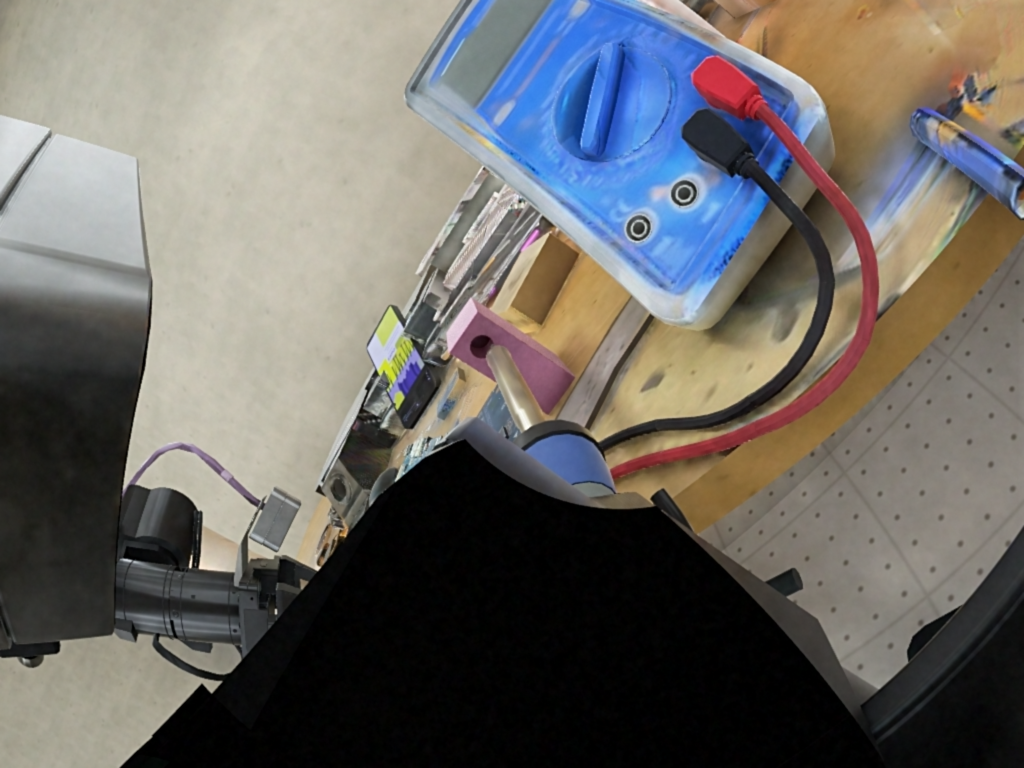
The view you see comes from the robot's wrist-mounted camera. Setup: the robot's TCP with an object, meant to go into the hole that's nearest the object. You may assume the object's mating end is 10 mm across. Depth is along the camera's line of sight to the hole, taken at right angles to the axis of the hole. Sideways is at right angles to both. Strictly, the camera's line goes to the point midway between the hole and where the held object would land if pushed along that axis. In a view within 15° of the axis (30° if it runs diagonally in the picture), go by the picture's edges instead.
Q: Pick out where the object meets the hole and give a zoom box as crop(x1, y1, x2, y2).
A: crop(440, 300, 540, 400)
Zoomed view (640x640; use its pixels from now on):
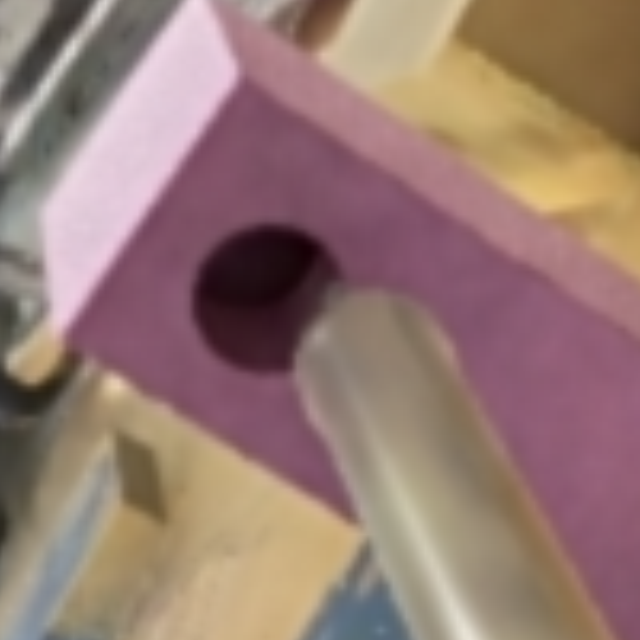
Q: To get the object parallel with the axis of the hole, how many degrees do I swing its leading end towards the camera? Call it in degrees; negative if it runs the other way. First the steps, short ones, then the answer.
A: Leading end at (331, 284)
50 mm back along its center line: (471, 562)
If it were straight, that would be at (436, 518)
The difference has a component of 54.4 px away from the camera
At about 16.78 px/mm, that's 54.4 / 16.78 = 3.2 mm
Its tail end leans asin(3.2 / 50) = 4° that way, so its leading end points towards the camera
Answer: -4
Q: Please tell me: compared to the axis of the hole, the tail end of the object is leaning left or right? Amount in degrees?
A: Right, 1 degree
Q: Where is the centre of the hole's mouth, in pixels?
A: (269, 299)
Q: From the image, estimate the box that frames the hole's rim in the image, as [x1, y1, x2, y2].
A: [191, 224, 346, 374]
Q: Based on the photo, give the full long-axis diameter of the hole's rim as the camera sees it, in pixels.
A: 156 px
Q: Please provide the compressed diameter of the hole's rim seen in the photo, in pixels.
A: 149 px
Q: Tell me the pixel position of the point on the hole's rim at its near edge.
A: (240, 229)
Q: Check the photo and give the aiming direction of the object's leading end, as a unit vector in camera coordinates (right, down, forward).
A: [-0.19, -0.38, 0.90]
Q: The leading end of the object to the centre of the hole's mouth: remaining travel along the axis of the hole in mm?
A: 2.5 mm
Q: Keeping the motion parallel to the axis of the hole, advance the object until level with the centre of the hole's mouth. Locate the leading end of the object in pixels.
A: (327, 275)
